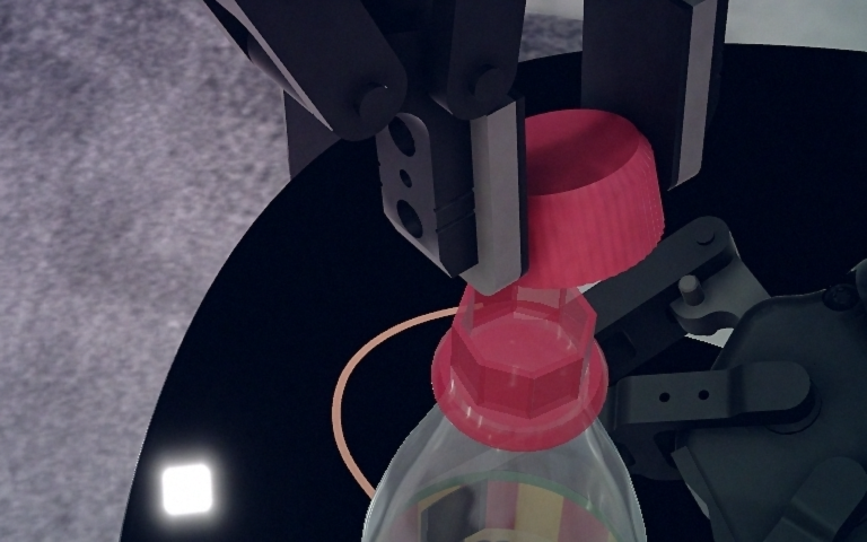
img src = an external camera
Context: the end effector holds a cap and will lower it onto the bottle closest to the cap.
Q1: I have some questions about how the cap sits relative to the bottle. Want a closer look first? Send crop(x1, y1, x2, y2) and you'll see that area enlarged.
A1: crop(340, 70, 700, 430)
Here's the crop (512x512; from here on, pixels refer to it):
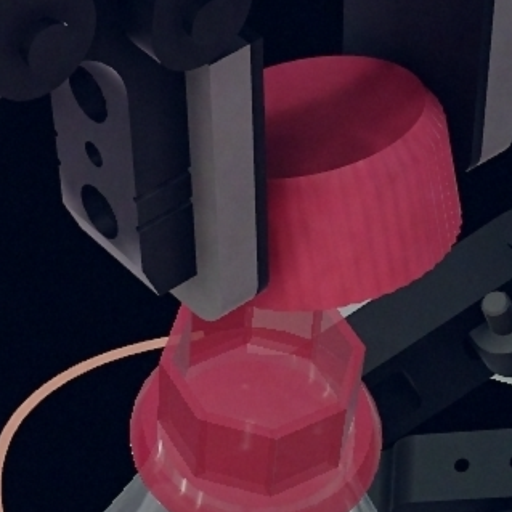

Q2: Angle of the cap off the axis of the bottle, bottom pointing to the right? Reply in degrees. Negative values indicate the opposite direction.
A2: +15

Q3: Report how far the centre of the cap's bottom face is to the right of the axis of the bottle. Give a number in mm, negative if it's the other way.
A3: +6

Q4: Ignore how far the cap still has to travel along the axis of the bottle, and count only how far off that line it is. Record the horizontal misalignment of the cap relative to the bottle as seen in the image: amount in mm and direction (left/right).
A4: 6 mm right

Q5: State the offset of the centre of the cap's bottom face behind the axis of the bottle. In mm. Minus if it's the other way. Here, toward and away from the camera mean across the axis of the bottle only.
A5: +1

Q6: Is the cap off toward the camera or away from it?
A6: away

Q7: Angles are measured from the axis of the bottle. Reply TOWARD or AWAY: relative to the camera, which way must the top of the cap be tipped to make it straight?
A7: TOWARD
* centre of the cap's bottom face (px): [328, 236]
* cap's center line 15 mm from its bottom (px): [305, 122]
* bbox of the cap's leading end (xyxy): [198, 167, 460, 312]
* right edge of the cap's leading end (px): [461, 220]
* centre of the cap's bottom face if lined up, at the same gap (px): [273, 238]
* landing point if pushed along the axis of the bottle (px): [314, 351]
